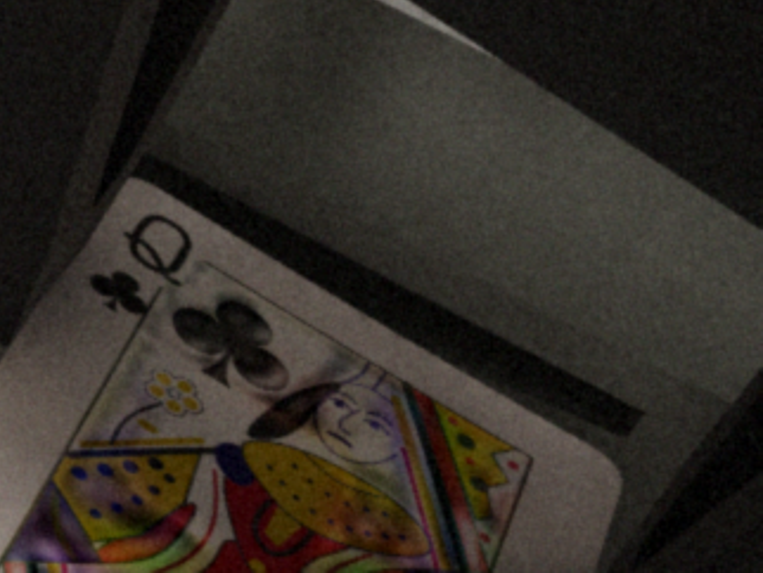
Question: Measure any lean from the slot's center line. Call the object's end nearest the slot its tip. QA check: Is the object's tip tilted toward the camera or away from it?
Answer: The tip is tilted 2° away from the camera.
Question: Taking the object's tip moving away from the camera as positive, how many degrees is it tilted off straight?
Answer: 2°
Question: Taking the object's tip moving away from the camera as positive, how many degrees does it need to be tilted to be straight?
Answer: -2°
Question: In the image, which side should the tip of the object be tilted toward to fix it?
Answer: Left
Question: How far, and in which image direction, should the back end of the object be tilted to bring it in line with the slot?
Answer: 8° to the right
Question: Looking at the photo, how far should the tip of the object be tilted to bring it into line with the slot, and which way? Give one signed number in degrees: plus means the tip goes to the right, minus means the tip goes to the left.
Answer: -8°
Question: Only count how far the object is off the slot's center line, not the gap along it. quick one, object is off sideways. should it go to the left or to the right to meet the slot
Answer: to the left
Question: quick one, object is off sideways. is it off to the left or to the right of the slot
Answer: to the right
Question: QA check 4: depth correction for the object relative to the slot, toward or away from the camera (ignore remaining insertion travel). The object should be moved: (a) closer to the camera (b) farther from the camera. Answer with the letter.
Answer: b
